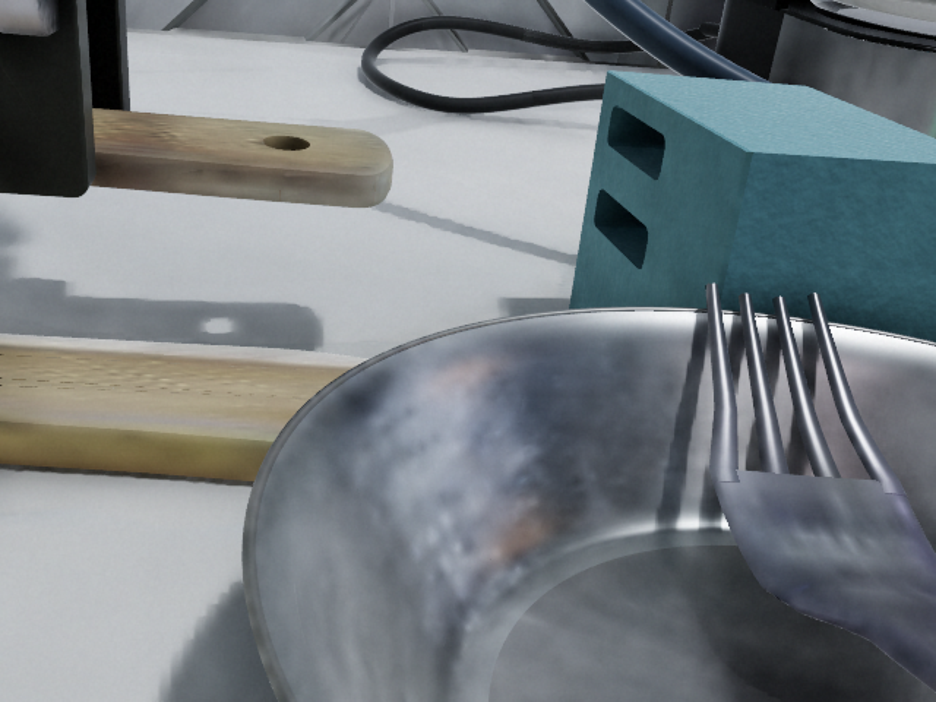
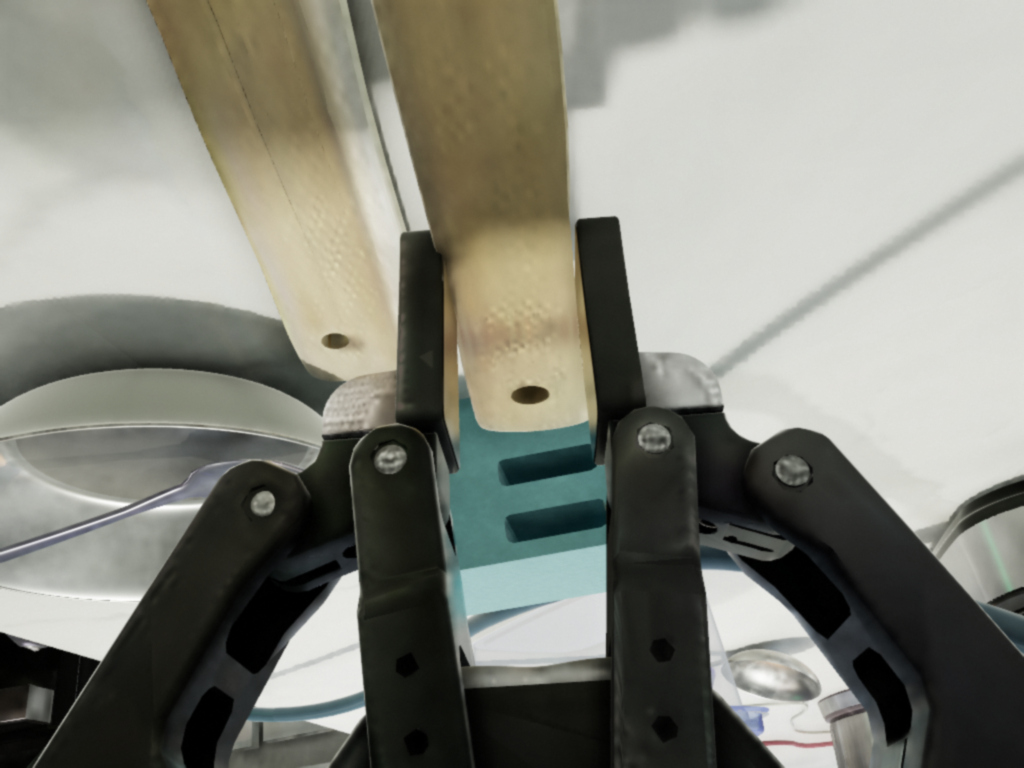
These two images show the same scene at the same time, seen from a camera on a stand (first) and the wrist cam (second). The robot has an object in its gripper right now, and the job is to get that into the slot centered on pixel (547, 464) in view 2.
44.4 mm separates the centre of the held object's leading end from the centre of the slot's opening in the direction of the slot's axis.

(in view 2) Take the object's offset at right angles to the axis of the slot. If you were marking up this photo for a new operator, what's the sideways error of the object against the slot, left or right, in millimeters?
Right, 1.6 mm
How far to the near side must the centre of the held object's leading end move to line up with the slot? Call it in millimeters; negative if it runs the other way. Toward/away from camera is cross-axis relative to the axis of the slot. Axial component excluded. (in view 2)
-8.5
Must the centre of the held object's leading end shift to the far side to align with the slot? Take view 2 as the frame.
Yes
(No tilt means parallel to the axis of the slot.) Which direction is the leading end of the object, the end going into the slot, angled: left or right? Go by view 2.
left
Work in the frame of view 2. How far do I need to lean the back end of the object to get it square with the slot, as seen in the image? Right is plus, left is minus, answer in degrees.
-5°
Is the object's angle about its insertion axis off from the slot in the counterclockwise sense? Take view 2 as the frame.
No.
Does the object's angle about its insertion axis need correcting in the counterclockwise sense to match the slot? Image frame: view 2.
Yes.
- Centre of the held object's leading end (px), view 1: (392, 169)
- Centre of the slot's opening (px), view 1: (619, 226)
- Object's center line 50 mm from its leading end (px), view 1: (106, 148)
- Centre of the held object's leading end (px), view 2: (537, 420)
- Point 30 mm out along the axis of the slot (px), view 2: (529, 418)
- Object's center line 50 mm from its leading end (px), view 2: (518, 299)
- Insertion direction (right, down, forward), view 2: [0.18, 0.46, 0.87]
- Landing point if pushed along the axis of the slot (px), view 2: (562, 489)
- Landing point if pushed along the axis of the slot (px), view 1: (621, 181)
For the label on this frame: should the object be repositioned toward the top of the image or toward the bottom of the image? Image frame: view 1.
Bottom
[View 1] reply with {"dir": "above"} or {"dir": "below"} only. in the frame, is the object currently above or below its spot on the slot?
{"dir": "above"}
